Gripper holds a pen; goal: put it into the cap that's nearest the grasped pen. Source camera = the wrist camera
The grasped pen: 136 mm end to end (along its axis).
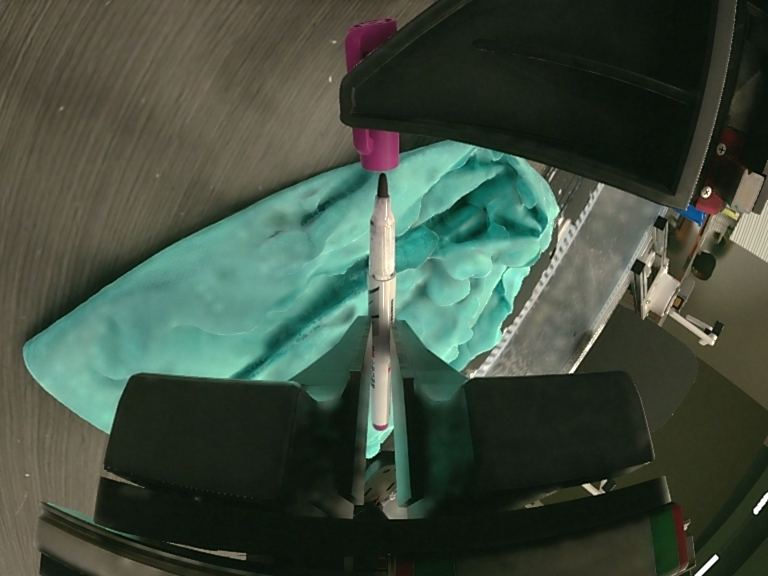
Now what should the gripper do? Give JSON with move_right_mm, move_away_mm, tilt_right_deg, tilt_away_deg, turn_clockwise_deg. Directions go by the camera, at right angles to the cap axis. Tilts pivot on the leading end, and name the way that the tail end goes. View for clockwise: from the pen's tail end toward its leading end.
{"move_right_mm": -0.7, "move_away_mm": -2.8, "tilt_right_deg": 3, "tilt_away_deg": 0, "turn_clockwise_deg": 0}

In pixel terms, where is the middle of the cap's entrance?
(380, 165)

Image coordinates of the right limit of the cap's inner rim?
(396, 164)

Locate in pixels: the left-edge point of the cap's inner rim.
(364, 166)

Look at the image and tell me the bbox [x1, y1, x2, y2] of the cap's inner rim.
[364, 160, 396, 170]

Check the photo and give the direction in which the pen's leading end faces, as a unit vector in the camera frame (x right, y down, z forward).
[0.01, -0.79, -0.62]

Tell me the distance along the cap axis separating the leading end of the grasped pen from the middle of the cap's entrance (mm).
3 mm
